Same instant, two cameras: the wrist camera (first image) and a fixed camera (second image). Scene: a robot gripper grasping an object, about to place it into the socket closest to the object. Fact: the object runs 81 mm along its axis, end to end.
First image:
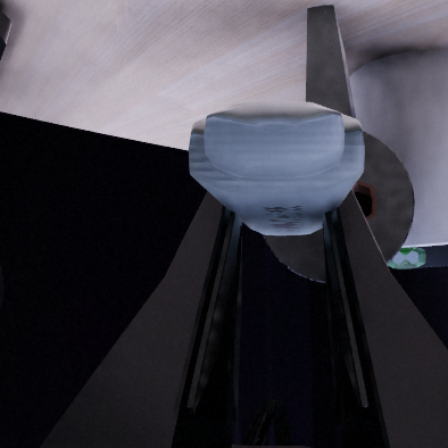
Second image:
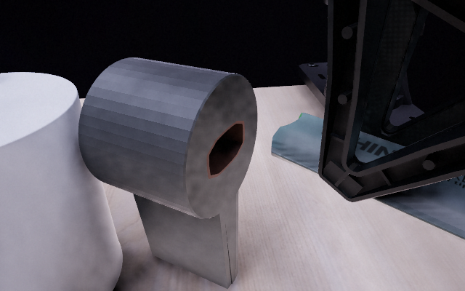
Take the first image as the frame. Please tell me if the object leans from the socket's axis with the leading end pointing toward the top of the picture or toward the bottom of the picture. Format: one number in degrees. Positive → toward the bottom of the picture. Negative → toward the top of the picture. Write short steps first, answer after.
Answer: Leading end at (286, 214)
50 mm back along its center line: (281, 181)
If it were straight, that would be at (230, 191)
The difference has a component of 10.4 px toward the top of the picture
At about 4.99 px/mm, that's 10.4 / 4.99 = 2.1 mm
Its back end leans asin(2.1 / 50) = 2° that way, so its leading end points toward the bottom of the picture
So: 2
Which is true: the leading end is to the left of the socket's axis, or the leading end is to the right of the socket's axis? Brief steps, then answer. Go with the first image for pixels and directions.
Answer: Leading end at (286, 214), socket at (333, 203)
Gap along the axis ≈ 20.1 mm
Pushed straight in, it lands at (299, 219)
Its miss has a component of 34.7 px to the left
Scale that way ≈ 2.83 px/mm
Offset = 34.7 / 2.83 = 12.3 mm
So: left
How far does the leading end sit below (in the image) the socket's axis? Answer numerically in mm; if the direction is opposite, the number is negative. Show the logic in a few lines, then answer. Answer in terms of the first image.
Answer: Leading end at (286, 214), socket at (333, 203)
Gap along the axis ≈ 20.1 mm
Pushed straight in, it lands at (299, 219)
Its miss has a component of 15.5 px toward the bottom of the picture
Scale that way ≈ 2.83 px/mm
Offset = 15.5 / 2.83 = 5.5 mm
So: 5.5
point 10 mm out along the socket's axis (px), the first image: (330, 199)
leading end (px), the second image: (289, 133)
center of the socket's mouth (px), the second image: (227, 148)
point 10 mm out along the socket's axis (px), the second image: (251, 154)
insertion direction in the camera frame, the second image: [-0.88, -0.23, 0.42]
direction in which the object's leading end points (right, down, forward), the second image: [-0.76, -0.35, 0.54]
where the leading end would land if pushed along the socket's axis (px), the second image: (242, 122)
